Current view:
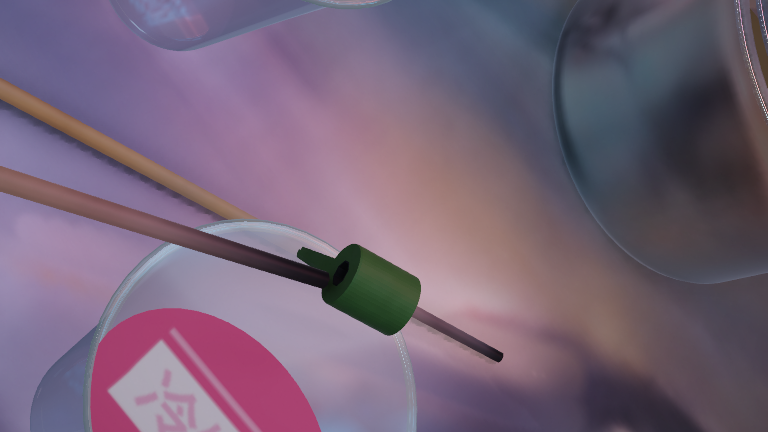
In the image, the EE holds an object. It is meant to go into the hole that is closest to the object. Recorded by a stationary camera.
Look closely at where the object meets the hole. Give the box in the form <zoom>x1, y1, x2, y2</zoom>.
<zoom>240, 220, 370, 350</zoom>
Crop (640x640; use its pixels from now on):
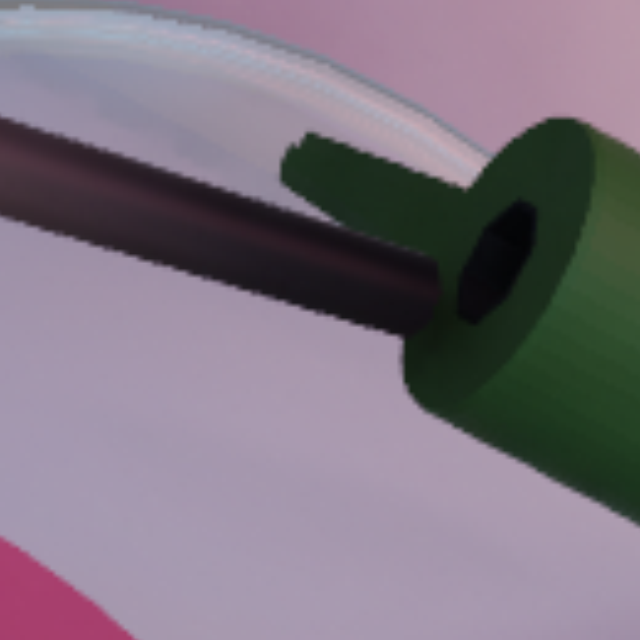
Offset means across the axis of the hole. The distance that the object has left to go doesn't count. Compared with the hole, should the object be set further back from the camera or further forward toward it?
Further forward
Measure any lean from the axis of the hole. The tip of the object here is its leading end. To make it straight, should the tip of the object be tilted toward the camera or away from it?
The tip should be tilted 12° toward the camera.
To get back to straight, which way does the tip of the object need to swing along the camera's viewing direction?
Toward the camera
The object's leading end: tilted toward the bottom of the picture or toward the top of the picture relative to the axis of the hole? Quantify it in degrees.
9° up
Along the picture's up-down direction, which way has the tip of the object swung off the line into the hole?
Upward
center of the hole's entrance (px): [496, 261]
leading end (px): [413, 295]
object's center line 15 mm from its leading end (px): [181, 223]
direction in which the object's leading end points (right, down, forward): [0.76, 0.28, 0.58]
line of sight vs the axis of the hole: 66°
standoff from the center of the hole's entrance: 1.8 mm
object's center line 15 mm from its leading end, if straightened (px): [177, 168]
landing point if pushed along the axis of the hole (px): [442, 311]
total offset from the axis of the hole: 4.8 mm
